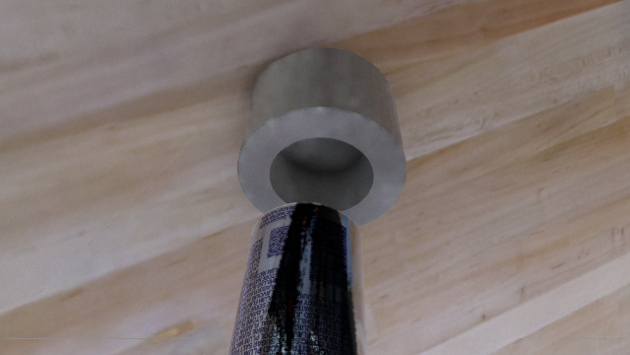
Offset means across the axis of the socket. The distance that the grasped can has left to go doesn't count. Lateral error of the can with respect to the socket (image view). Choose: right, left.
Left
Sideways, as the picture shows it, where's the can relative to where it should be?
Too far left
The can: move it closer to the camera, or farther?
Closer
